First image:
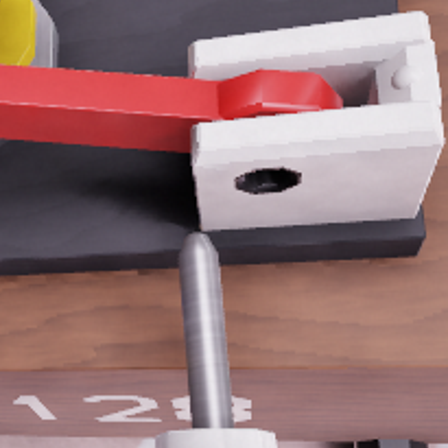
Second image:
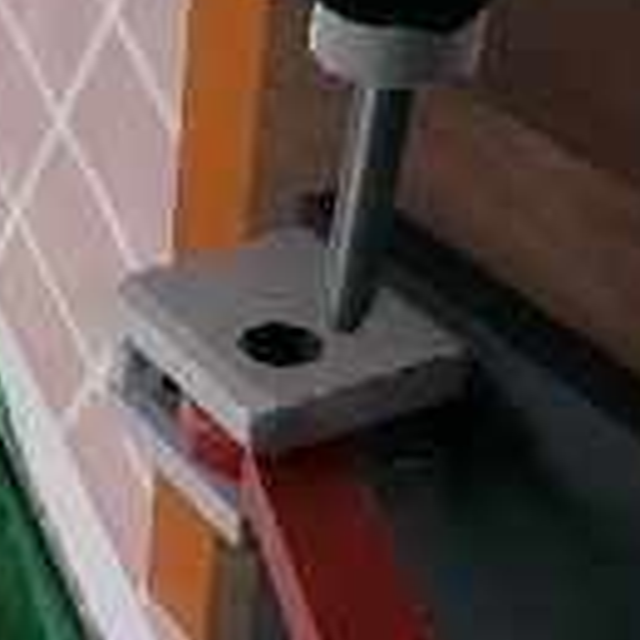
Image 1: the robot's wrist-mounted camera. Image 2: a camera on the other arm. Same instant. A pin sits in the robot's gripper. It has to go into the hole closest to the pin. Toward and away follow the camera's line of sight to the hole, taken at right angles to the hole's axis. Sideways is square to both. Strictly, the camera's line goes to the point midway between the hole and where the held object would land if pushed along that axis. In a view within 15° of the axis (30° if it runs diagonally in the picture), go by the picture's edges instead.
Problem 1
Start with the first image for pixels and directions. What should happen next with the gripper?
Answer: Swing the pin's back end 2° left and 5° toward the camera, pivoting on its leading end. Shift the pin 9 mm right. Then push it straight in.
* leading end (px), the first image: (196, 234)
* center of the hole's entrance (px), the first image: (267, 180)
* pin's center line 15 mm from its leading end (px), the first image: (205, 346)
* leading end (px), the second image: (342, 329)
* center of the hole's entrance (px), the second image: (281, 345)
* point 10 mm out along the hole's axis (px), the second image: (291, 258)
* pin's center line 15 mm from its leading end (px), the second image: (369, 180)
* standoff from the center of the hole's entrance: 7 mm
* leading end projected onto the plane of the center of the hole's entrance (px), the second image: (333, 392)
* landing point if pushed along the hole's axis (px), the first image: (194, 185)
